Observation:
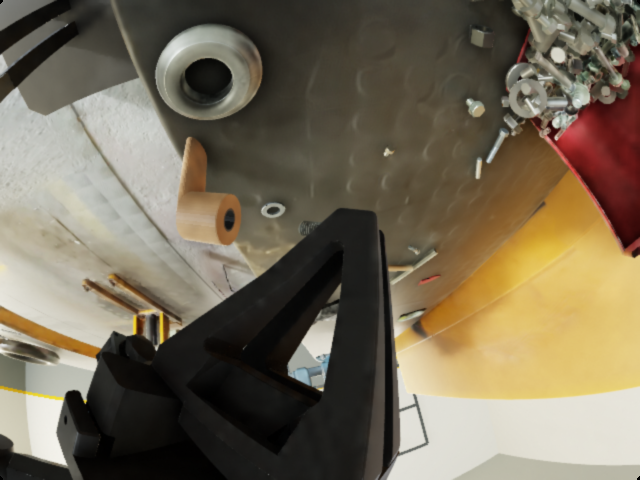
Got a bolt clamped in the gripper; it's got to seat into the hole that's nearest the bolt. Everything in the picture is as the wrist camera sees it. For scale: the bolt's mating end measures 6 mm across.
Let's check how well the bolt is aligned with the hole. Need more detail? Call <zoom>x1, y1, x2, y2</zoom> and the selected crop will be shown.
<zoom>170, 120, 340, 290</zoom>
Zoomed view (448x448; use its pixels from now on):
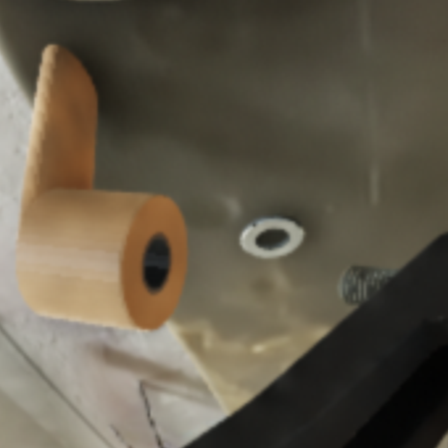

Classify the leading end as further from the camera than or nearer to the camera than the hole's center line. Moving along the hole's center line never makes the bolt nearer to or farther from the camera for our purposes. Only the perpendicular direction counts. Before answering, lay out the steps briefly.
Leading end at (348, 285), hole at (157, 263)
Gap along the axis ≈ 33.6 mm
Pushed straight in, it lands at (147, 263)
Its miss has a component of 10.0 px nearer to the camera
Scale that way ≈ 2.94 px/mm
Offset = 10.0 / 2.94 = 3.4 mm
So: Nearer

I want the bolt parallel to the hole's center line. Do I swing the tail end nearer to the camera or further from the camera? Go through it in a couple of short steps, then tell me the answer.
If it were straight, the bolt would be seen about 76° from end-on
It's seen about 55° from end-on
Its tail end leans 76 - 55 = 21° nearer to the camera, so its leading end points further from the camera
So: Further
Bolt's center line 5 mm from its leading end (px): (376, 288)
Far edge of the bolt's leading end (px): (359, 286)
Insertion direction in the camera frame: [-0.98, -0.12, 0.17]
